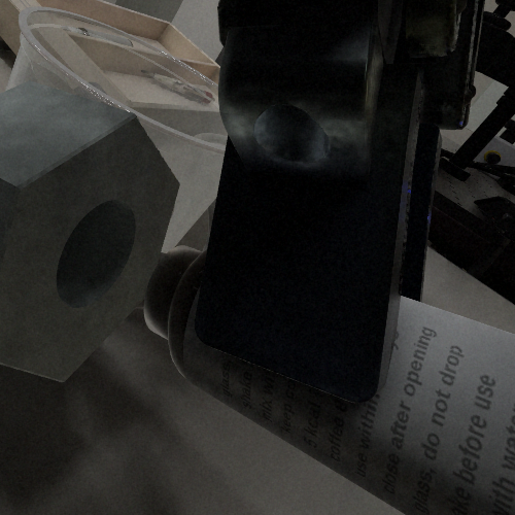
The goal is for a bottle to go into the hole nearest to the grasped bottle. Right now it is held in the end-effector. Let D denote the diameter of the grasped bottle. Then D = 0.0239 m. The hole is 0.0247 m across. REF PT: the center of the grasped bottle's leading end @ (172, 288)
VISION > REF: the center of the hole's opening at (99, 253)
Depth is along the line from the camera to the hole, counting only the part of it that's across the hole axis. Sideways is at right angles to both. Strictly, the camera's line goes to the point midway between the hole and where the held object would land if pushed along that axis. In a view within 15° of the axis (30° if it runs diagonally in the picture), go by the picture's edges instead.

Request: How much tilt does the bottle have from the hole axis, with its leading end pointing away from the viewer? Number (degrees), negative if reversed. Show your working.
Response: If it were straight, the bottle would be seen about 66° from end-on
It's seen about 60° from end-on
Its tail end leans 66 - 60 = 6° toward the viewer, so its leading end points away from the viewer
So: 6
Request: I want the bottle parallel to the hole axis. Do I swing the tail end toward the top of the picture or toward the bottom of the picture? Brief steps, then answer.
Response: Leading end at (172, 288)
30 mm back along its center line: (348, 370)
If it were straight, that would be at (346, 387)
The difference has a component of 15.0 px toward the top of the picture
At about 7.43 px/mm, that's 15.0 / 7.43 = 2.0 mm
Its tail end leans asin(2.0 / 30) = 4° that way, so its leading end points toward the bottom of the picture
So: Down
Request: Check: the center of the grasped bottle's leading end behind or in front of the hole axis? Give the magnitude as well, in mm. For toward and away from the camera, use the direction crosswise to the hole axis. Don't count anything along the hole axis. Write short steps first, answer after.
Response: Leading end at (172, 288), hole at (99, 253)
Gap along the axis ≈ 21.3 mm
Pushed straight in, it lands at (87, 240)
Its miss has a component of 16.4 px toward the viewer
Scale that way ≈ 2.65 px/mm
Offset = 16.4 / 2.65 = 6.2 mm
So: 6.2 mm in front
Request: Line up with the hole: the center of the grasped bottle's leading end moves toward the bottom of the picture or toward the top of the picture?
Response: Down
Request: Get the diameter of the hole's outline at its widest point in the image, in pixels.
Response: 118
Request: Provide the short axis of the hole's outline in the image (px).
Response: 63
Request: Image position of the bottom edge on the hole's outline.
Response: (70, 306)
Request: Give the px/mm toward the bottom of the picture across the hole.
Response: 4.8
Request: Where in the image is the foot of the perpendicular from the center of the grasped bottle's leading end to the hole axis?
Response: (181, 301)
